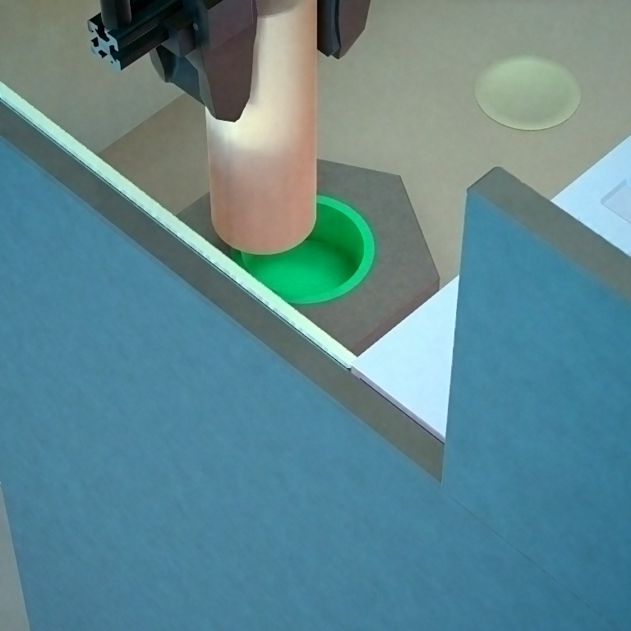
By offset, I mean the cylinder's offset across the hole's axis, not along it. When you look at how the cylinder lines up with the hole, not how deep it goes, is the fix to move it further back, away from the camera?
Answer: No

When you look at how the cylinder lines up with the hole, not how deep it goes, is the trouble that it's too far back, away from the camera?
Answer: Yes

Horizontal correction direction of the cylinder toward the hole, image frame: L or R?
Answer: R
